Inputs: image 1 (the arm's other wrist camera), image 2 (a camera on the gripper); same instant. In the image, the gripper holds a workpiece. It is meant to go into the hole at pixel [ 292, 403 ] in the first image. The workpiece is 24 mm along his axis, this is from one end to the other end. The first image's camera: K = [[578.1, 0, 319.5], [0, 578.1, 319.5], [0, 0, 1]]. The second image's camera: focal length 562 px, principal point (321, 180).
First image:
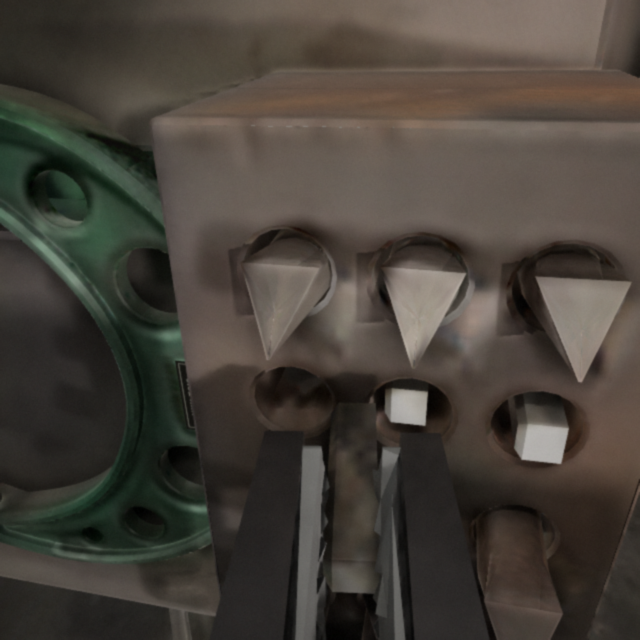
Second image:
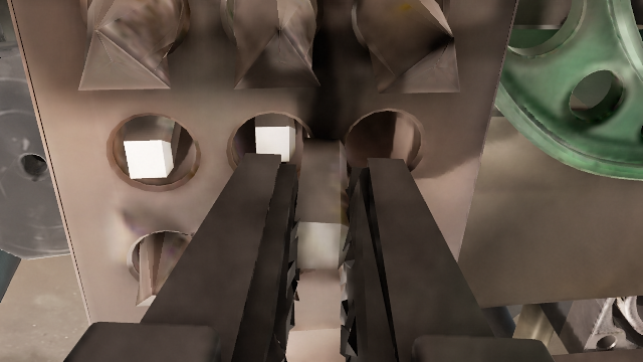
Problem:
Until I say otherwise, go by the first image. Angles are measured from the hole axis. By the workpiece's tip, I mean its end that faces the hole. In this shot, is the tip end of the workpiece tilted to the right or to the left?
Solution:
It's tilted to the left.
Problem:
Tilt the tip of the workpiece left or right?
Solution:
Right
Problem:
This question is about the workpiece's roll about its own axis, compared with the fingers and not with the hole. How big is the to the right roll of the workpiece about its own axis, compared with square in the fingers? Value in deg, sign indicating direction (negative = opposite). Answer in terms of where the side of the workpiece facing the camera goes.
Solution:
1
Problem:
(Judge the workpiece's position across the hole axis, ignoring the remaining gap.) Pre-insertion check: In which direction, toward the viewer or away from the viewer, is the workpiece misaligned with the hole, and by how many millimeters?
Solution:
Toward the viewer, 2.7 mm
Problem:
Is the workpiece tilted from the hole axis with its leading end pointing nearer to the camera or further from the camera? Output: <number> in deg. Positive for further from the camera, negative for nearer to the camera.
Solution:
-3
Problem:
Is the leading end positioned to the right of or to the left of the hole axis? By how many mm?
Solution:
9.0 mm right
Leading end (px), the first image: (353, 418)
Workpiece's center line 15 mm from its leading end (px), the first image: (352, 509)
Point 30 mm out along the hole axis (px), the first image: (218, 580)
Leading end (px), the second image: (324, 157)
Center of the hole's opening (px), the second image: (383, 147)
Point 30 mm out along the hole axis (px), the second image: (443, 285)
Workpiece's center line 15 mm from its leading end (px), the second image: (322, 207)
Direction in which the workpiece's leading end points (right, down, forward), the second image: [0.02, -0.45, 0.89]
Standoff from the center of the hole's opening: 2.1 mm
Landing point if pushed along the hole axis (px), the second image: (322, 149)
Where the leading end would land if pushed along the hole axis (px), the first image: (355, 409)
